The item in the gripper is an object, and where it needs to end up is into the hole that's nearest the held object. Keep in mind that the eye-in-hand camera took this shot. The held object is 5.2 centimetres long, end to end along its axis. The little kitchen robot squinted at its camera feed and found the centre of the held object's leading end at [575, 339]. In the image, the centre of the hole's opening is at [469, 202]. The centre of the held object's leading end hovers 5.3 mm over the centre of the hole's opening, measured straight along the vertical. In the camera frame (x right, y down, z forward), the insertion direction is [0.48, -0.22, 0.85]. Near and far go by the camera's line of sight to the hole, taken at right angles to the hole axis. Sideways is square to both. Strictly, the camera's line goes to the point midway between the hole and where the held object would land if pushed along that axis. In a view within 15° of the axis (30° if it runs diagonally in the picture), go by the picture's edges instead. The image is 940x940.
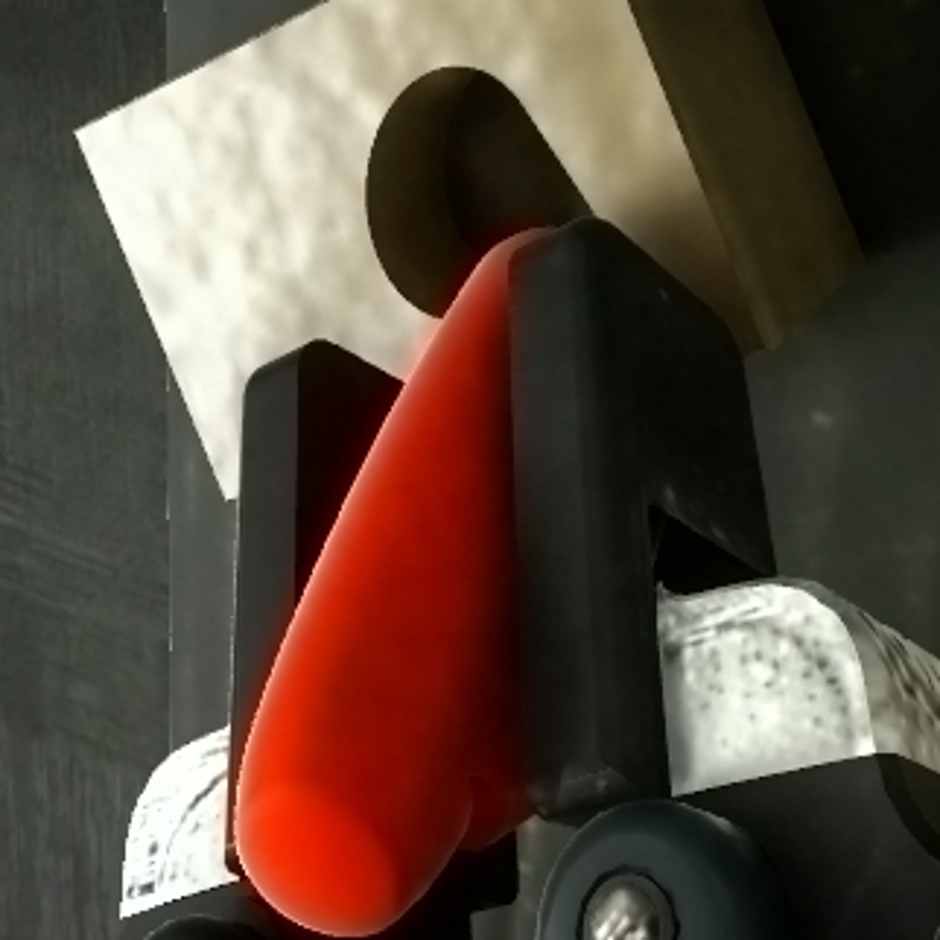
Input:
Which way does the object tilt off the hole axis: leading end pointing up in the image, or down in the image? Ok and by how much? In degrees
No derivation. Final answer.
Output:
Up, 19°
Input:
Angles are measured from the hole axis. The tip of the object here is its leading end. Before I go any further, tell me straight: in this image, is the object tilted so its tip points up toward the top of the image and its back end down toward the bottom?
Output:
Yes
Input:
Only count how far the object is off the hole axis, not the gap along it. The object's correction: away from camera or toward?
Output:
Away from the camera.
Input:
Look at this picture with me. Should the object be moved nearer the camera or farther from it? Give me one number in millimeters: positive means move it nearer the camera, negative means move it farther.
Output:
-5.8 mm
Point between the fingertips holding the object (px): [490, 350]
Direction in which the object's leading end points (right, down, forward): [0.30, -0.49, 0.82]
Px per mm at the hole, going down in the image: 11.3
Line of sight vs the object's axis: 38°
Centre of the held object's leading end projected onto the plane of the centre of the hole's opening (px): [602, 320]
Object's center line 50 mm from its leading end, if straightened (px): [171, 622]
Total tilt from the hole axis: 19°
